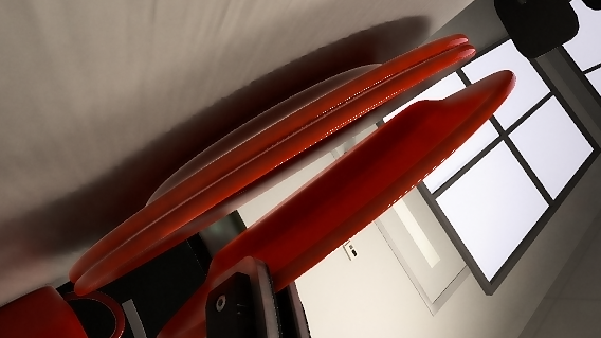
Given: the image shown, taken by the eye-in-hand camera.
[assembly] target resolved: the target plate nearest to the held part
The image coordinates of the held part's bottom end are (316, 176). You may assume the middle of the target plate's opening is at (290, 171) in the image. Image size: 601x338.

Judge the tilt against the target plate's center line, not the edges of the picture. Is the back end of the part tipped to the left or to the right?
right

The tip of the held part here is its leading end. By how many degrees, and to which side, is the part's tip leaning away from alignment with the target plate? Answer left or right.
6 degrees, left

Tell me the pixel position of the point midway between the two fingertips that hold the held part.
(251, 277)

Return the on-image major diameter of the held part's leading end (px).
262 px

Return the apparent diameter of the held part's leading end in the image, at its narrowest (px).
4 px

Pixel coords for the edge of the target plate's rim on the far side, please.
(295, 173)

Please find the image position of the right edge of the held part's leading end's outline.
(412, 103)

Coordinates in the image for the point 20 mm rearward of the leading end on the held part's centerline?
(334, 200)

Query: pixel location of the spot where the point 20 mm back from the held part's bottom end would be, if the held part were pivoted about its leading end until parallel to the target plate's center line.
(331, 201)

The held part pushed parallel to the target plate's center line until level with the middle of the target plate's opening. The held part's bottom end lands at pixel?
(307, 161)

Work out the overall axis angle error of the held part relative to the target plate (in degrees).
6°

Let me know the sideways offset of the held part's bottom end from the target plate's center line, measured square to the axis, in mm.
16.1 mm
